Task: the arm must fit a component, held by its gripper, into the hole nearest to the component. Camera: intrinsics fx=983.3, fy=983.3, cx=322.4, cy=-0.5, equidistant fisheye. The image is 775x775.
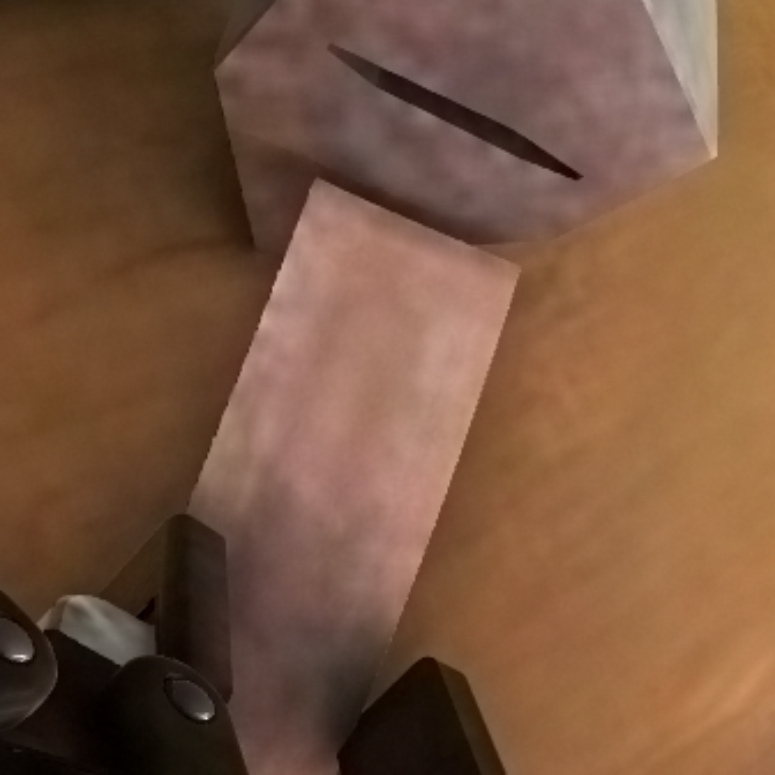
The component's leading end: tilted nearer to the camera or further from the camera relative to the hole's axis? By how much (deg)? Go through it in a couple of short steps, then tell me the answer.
If it were straight, the component would be seen about 63° from end-on
It's seen about 77° from end-on
Its back end leans 77 - 63 = 14° further from the camera, so its leading end points nearer to the camera
So: Nearer, 14°
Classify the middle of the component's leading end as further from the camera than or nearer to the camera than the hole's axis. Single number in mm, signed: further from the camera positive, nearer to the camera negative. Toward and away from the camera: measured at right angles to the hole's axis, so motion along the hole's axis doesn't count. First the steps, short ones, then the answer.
Leading end at (421, 224), hole at (461, 117)
Gap along the axis ≈ 2.5 mm
Pushed straight in, it lands at (424, 209)
Its miss has a component of 97.3 px further from the camera
Scale that way ≈ 3.73 px/mm
Offset = 97.3 / 3.73 = 26.1 mm
So: 26.1
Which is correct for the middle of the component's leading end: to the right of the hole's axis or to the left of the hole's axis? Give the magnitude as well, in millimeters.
Left, 2.4 mm
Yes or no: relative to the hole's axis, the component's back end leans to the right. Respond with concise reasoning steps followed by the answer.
Leading end at (421, 224)
50 mm back along its center line: (304, 546)
If it were straight, that would be at (342, 556)
The difference has a component of 42.9 px to the left
At about 7.55 px/mm, that's 42.9 / 7.55 = 5.7 mm
Its back end leans asin(5.7 / 50) = 7° that way, so its leading end points to the right
So: No
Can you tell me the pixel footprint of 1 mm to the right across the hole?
7.9
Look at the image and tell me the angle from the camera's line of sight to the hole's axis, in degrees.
56°
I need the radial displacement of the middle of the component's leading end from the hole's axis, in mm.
26.2 mm
